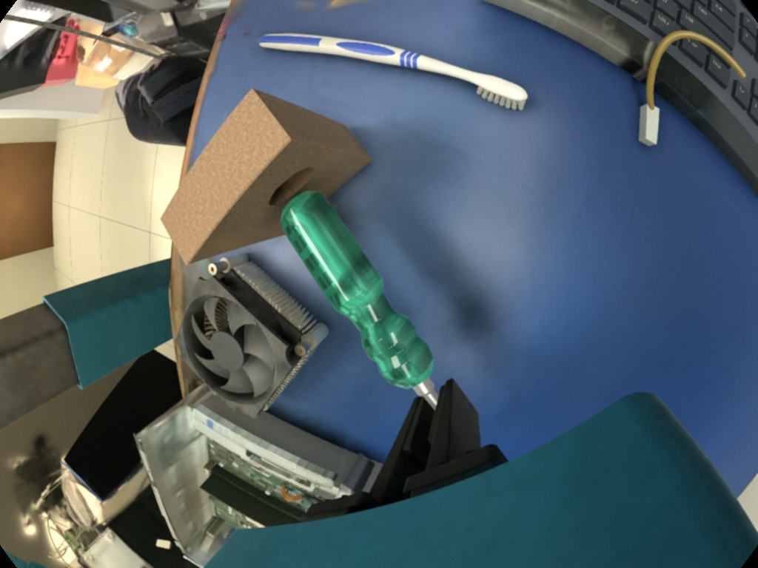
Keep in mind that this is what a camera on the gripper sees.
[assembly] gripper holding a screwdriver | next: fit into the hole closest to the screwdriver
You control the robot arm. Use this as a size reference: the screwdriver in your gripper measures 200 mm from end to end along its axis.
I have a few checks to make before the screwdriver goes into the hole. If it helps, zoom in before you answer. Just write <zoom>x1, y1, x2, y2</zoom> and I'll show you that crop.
<zoom>170, 140, 420, 390</zoom>
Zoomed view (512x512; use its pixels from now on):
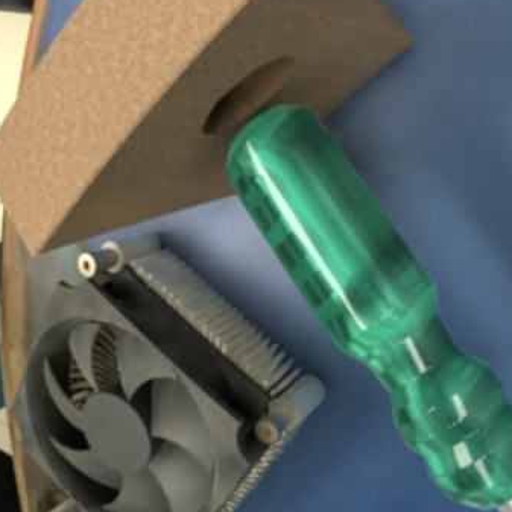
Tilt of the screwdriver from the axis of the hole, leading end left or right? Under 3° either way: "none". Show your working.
Leading end at [258, 129]
50 mm back along its center line: [388, 312]
If it were straight, that would be at [390, 310]
The difference has a component of 2.9 px left
At about 4.65 px/mm, that's 2.9 / 4.65 = 0.6 mm
Its tail end leans asin(0.6 / 50) = 1° that way, so its leading end points right
=> none
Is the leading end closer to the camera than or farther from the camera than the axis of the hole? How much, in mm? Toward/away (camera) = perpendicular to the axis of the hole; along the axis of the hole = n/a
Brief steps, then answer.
Leading end at [258, 129], hole at [248, 95]
Gap along the axis ≈ 4.7 mm
Pushed straight in, it lands at [246, 113]
Its miss has a component of 13.4 px farther from the camera
Scale that way ≈ 1.47 px/mm
Offset = 13.4 / 1.47 = 9.1 mm
=> farther, 9.1 mm
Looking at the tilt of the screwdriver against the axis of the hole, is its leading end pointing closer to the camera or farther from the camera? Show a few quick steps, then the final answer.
If it were straight, the screwdriver would be seen about 73° from end-on
It's seen about 69° from end-on
Its tail end leans 73 - 69 = 4° closer to the camera, so its leading end points farther from the camera
=> farther
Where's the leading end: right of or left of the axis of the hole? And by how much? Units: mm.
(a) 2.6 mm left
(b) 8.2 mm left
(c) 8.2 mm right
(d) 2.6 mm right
a
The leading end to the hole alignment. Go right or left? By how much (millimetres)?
right, 2.6 mm
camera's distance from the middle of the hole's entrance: 14.1 cm
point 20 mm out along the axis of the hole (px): [302, 169]
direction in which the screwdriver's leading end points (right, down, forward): [-0.58, -0.81, 0.01]
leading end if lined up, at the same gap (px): [260, 112]
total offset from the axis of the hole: 9.5 mm
